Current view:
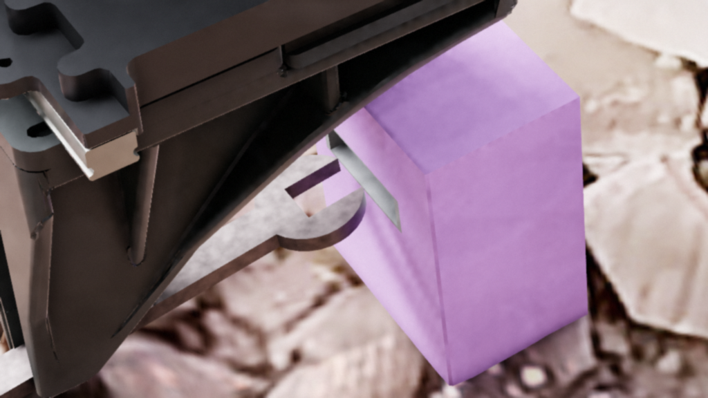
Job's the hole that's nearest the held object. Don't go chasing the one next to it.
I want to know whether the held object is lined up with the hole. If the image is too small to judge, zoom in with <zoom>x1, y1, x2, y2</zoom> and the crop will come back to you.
<zoom>120, 0, 500, 380</zoom>
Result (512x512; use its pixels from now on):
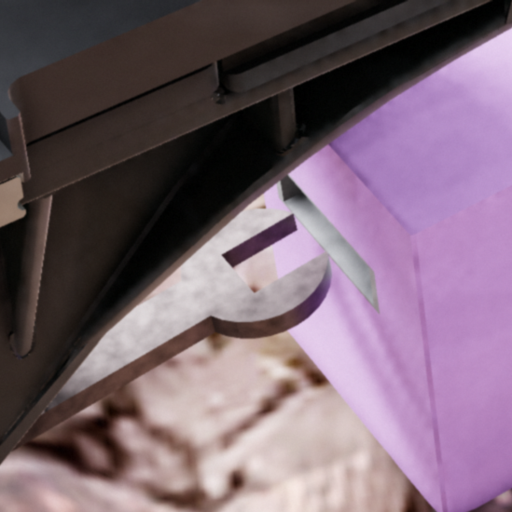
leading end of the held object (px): (312, 240)
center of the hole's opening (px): (325, 233)
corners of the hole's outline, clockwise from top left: (277, 163), (368, 267), (373, 305), (283, 201)
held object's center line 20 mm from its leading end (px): (203, 303)
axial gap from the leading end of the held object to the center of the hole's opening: 0.0024 m
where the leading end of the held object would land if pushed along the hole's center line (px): (325, 233)
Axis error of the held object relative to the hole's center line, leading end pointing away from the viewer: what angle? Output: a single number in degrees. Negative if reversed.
-2
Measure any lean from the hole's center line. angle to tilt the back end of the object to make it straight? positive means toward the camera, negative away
+2°
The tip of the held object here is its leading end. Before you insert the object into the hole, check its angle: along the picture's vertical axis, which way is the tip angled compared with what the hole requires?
Up
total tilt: 4°
